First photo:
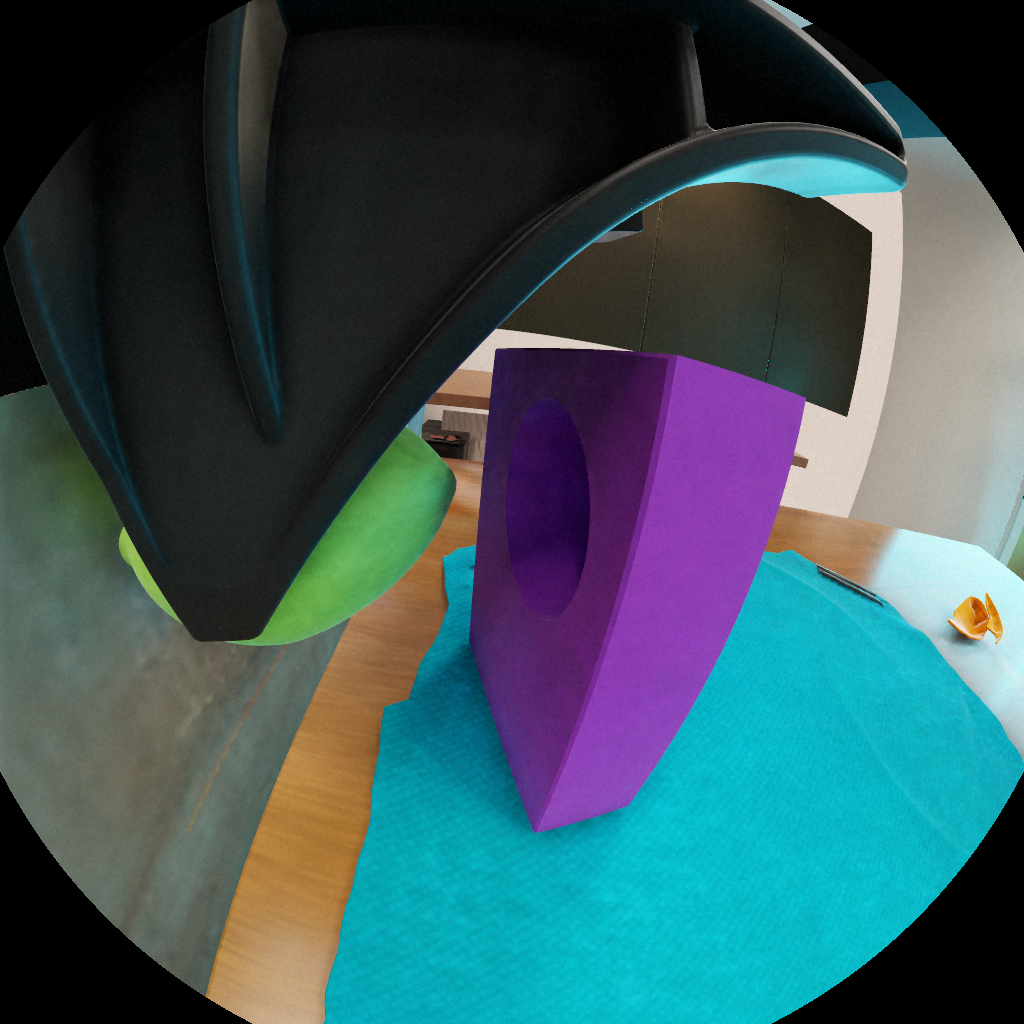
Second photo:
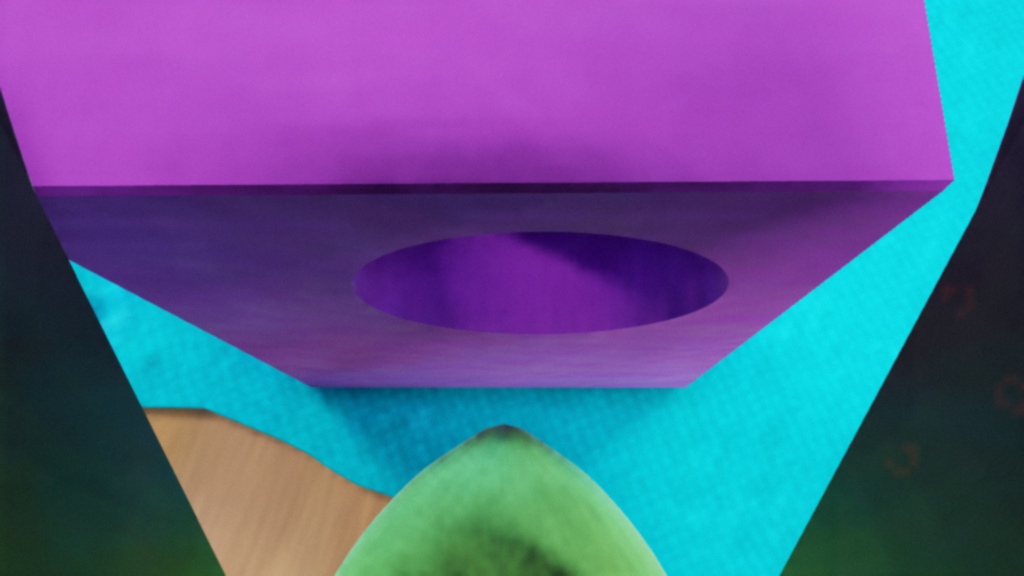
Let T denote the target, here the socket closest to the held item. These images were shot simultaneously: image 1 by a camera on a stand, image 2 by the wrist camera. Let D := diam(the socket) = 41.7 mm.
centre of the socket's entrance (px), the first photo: (537, 509)
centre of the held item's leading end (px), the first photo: (456, 480)
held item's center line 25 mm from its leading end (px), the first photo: (324, 504)
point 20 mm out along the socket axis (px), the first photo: (430, 509)
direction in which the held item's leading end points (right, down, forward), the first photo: [0.96, -0.18, 0.21]
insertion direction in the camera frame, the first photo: [0.95, 0.00, 0.30]
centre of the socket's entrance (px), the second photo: (538, 294)
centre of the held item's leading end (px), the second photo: (503, 424)
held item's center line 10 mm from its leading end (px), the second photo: (503, 522)
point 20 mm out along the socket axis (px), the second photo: (539, 475)
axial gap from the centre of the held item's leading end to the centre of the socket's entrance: 15.0 mm
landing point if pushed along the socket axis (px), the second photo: (505, 284)
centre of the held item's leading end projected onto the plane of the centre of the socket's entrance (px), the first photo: (533, 482)
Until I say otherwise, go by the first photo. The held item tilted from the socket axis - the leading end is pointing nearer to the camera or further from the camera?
nearer
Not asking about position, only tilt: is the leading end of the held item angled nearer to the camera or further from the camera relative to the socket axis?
nearer
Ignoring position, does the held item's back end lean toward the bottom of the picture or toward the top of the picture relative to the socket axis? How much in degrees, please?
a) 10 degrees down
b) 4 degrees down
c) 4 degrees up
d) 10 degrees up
a
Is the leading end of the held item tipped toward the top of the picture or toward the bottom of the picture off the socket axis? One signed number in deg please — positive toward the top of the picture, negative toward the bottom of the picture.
+10
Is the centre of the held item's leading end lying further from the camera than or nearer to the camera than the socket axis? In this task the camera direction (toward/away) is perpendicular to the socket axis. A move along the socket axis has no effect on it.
further
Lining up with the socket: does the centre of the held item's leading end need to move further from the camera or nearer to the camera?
nearer
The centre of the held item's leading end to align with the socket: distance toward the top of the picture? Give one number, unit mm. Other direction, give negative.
-5.2
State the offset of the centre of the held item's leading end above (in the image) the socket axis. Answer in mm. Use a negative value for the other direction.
+5.2
